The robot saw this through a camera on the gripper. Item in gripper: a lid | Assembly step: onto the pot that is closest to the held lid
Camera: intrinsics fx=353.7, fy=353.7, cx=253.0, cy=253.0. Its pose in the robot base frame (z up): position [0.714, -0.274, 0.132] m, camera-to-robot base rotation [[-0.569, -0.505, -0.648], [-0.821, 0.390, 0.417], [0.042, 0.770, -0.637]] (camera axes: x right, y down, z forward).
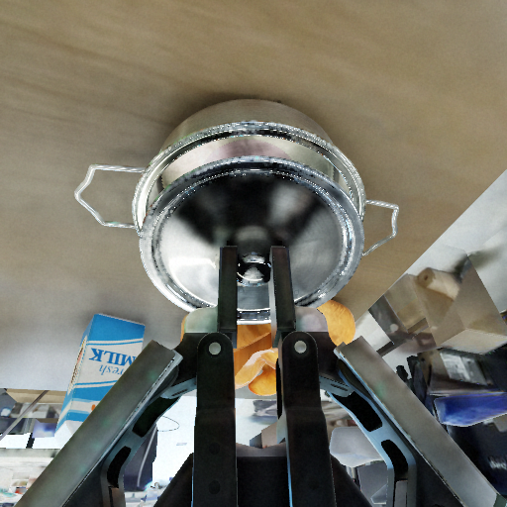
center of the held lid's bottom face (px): [252, 253]
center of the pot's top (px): [250, 227]
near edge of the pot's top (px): [244, 121]
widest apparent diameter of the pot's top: 234 px
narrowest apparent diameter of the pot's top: 168 px
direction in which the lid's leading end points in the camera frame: [-0.04, -0.68, 0.73]
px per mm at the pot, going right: 2.3
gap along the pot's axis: 6.7 mm
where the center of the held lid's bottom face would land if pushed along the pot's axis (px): [252, 242]
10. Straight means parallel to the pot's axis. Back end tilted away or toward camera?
toward
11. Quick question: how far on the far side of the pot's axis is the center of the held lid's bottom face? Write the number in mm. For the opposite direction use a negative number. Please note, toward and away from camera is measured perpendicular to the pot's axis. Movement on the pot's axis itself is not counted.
10.3
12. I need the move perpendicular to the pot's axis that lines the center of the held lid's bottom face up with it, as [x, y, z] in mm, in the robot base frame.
[8.9, -5.3, 0.0]
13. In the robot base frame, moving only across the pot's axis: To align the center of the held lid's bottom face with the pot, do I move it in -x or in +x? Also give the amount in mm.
8.9 mm +x
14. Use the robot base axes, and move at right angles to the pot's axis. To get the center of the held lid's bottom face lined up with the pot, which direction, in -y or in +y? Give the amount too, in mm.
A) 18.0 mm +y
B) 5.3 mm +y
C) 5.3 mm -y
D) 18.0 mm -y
C
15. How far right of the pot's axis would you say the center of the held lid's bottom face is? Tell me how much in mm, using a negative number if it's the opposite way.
0.4
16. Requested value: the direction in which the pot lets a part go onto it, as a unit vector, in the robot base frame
[0.00, 0.00, -1.00]
